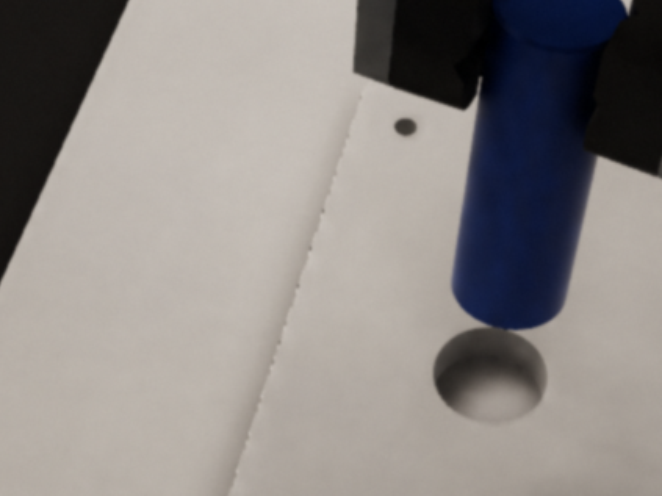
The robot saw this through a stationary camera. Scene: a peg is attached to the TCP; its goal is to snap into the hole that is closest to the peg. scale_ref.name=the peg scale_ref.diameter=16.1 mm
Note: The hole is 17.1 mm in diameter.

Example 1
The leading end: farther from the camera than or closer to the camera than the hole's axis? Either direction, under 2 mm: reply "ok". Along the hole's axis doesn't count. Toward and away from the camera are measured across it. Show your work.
Leading end at [508, 288], hole at [490, 374]
Gap along the axis ≈ 27.3 mm
Pushed straight in, it lands at [493, 395]
Its miss has a component of 20.6 px closer to the camera
Scale that way ≈ 5.54 px/mm
Offset = 20.6 / 5.54 = 3.7 mm
Answer: Closer
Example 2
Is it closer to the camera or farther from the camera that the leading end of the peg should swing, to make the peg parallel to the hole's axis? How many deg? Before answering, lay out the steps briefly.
If it were straight, the peg would be seen about 36° from end-on
It's seen about 44° from end-on
Its tail end leans 44 - 36 = 8° farther from the camera, so its leading end points closer to the camera
Answer: 8 degrees farther
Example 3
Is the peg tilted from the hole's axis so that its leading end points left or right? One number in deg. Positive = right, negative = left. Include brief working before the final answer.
Leading end at [508, 288]
30 mm back along its center line: [538, 126]
If it were straight, that would be at [528, 147]
The difference has a component of 8.0 px right
At about 7.99 px/mm, that's 8.0 / 7.99 = 1.0 mm
Its tail end leans asin(1.0 / 30) = 2° that way, so its leading end points left
Answer: -2
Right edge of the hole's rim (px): [547, 382]
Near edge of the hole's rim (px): [484, 422]
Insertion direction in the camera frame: [-0.04, 0.59, 0.81]
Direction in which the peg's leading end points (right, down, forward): [-0.09, 0.68, 0.73]
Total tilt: 8 degrees
